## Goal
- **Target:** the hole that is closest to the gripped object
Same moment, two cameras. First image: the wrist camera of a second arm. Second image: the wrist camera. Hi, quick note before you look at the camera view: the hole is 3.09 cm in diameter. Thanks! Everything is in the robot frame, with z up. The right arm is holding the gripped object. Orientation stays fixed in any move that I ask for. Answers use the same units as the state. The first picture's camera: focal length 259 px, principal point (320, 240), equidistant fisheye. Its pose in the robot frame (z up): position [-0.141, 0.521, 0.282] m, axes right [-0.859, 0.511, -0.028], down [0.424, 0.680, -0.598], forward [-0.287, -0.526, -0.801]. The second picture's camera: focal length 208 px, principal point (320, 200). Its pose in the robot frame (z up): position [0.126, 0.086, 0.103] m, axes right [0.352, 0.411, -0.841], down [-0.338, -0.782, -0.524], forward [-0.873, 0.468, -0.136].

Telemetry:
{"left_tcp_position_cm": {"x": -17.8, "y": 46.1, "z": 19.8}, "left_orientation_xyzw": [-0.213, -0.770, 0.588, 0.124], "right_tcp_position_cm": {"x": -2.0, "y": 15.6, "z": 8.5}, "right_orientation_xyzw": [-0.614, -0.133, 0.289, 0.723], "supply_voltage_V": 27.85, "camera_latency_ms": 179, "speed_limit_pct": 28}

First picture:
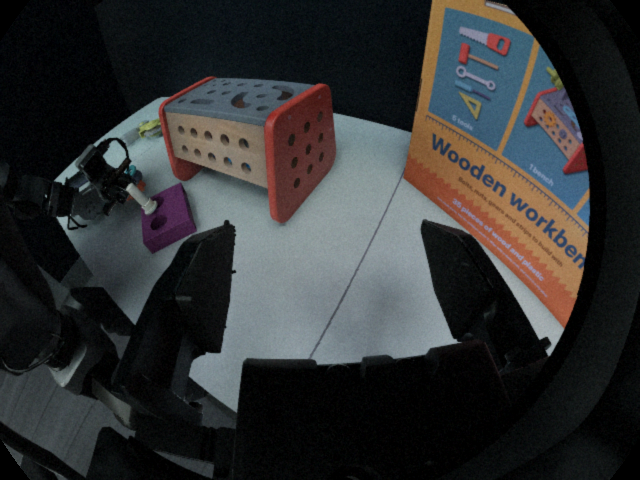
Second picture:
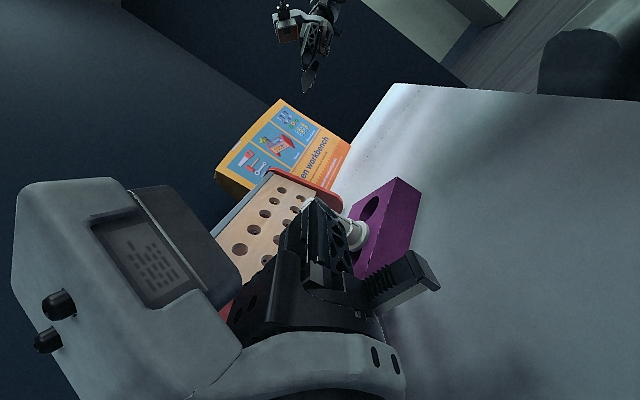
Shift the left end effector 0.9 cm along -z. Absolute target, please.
{"x": -17.8, "y": 46.1, "z": 18.9}
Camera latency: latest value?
179 ms
